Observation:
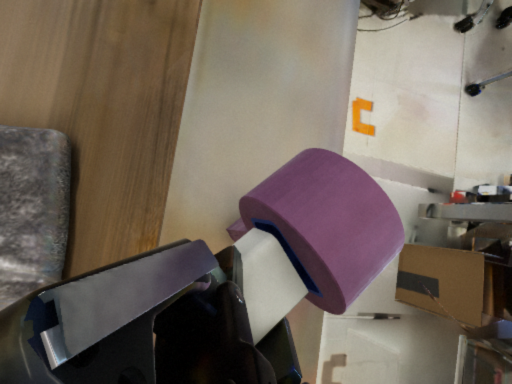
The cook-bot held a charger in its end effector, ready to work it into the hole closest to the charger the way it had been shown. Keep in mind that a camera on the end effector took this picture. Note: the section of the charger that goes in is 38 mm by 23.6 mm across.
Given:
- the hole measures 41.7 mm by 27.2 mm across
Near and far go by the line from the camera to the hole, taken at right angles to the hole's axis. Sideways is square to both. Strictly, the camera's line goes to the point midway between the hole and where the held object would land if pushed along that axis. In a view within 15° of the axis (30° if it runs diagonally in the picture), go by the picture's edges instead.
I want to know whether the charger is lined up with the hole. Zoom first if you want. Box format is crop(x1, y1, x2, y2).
crop(220, 190, 340, 310)
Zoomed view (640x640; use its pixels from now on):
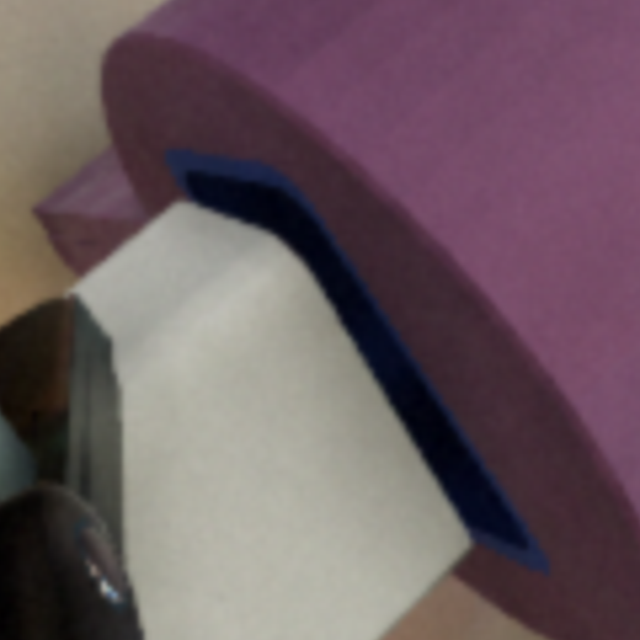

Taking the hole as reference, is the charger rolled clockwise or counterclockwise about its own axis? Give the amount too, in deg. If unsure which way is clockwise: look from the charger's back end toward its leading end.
6° clockwise

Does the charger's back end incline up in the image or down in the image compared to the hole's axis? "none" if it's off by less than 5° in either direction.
none

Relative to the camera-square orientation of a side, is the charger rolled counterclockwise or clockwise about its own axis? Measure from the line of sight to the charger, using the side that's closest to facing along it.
Clockwise

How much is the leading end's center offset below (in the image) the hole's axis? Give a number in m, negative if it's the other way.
-0.0003
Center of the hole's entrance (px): [348, 354]
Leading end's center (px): [328, 369]
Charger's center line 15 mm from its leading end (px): [207, 477]
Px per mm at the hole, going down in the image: 11.0
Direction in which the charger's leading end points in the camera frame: [0.75, -0.58, 0.31]
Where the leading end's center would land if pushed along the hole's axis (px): [347, 351]
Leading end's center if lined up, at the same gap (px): [330, 371]
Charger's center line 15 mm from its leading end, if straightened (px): [208, 478]
